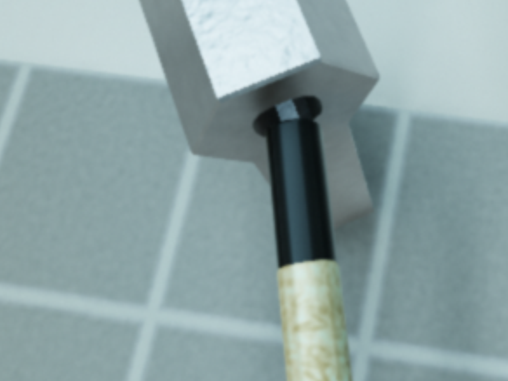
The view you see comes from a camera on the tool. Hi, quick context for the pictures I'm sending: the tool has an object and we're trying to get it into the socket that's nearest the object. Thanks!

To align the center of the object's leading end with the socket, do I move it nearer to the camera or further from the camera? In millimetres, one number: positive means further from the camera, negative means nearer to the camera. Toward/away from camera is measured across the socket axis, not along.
3
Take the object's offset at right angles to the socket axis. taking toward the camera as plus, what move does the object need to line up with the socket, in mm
-3 mm
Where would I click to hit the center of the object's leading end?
[293, 126]
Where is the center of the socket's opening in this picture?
[288, 116]
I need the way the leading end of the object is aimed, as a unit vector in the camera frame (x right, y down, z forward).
[-0.15, -0.91, 0.39]
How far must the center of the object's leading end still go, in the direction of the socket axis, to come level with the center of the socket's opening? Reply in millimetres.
3 mm
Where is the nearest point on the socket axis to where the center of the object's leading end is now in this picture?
[295, 134]
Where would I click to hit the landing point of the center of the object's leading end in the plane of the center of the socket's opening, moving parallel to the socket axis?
[286, 108]
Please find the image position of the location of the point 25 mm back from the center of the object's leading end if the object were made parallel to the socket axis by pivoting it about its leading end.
[363, 302]
